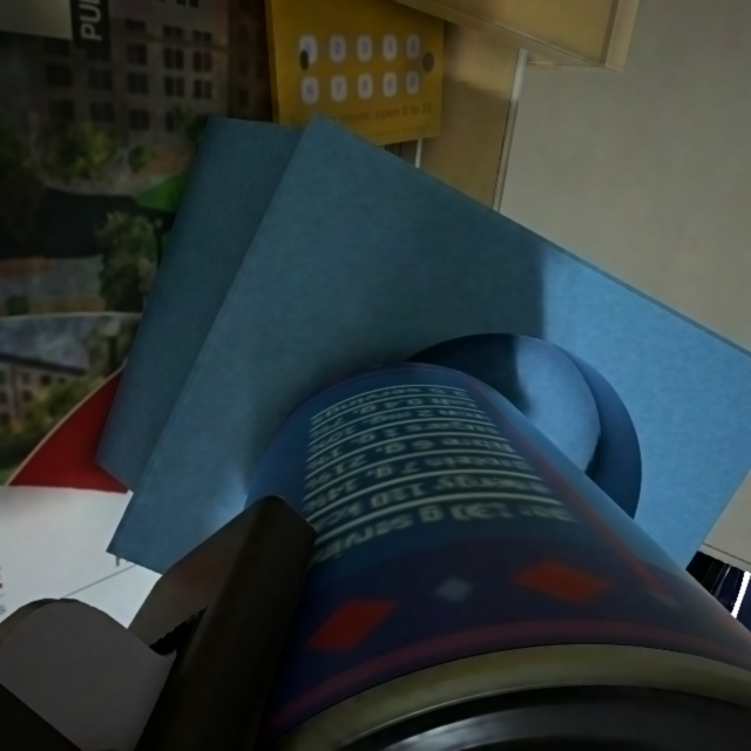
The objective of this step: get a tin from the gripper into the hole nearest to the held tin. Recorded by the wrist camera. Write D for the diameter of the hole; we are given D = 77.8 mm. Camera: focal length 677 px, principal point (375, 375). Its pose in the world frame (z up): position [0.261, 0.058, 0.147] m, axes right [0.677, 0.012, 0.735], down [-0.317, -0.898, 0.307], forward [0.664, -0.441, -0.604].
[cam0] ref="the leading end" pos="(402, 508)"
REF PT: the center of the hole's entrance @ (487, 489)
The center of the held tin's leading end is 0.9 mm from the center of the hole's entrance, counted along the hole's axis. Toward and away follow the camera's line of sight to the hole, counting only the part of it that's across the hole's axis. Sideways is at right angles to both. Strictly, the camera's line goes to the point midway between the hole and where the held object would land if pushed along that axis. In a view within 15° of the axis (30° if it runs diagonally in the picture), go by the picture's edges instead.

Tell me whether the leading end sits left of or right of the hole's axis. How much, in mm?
21.1 mm left

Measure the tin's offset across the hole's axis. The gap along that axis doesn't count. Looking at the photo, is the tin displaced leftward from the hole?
Yes

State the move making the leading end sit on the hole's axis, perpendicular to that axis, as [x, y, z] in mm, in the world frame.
[16.0, 3.8, 13.9]

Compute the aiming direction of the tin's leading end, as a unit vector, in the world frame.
[0.67, -0.24, -0.70]

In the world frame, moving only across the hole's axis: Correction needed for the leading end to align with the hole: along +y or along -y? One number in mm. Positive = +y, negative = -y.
3.8

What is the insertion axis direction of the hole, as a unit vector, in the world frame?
[0.67, -0.22, -0.71]

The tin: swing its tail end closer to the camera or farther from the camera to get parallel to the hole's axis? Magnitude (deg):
1 deg farther
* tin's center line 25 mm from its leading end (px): (415, 557)
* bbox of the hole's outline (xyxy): [329, 333, 641, 628]
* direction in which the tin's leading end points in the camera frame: [-0.07, -0.21, 0.97]
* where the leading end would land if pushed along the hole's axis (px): (401, 506)
